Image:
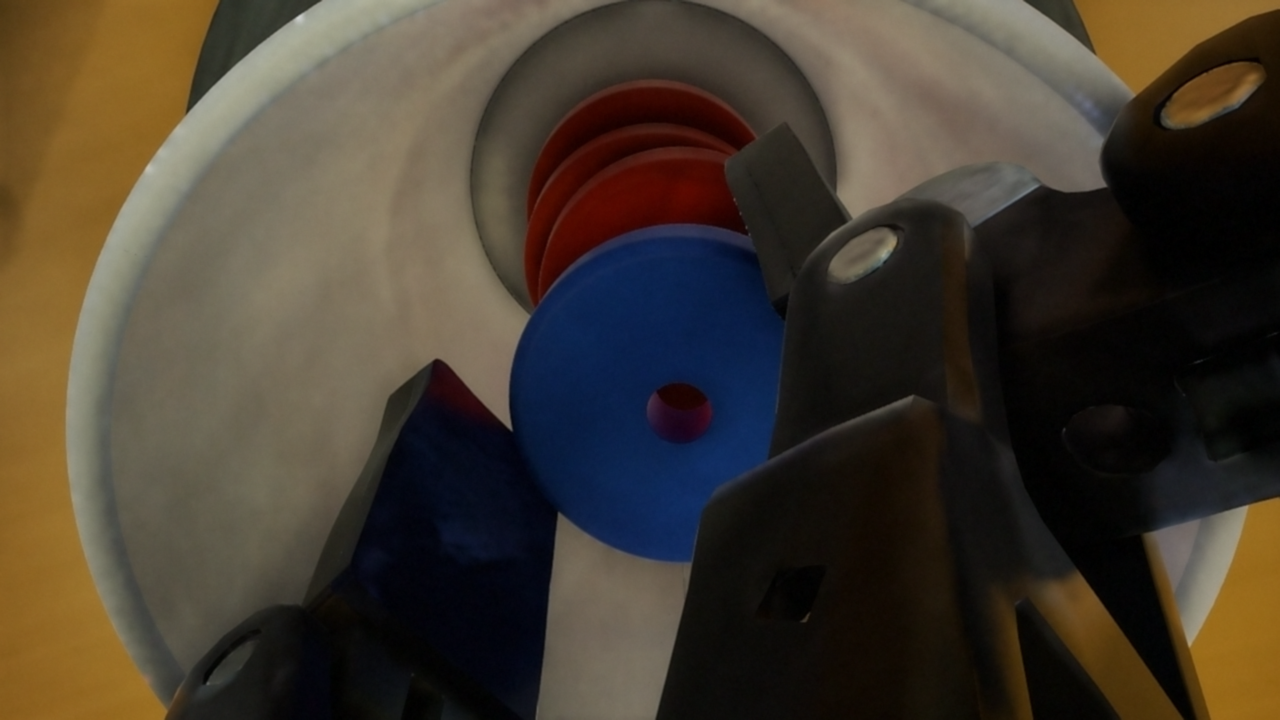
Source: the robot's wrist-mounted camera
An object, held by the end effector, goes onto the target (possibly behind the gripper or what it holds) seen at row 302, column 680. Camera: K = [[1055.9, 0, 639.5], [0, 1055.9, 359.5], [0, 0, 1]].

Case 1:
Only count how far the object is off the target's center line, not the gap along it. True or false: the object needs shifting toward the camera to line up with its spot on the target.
True

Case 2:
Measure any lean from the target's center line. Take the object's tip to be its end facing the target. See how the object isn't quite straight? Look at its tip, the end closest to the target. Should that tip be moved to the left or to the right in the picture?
Left

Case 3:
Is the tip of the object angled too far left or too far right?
Too far right

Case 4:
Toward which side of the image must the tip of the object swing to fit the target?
Left

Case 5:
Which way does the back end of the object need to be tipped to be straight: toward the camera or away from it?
The back end needs to be tipped away from the camera.

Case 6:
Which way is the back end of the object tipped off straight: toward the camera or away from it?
The back end is tipped toward the camera.
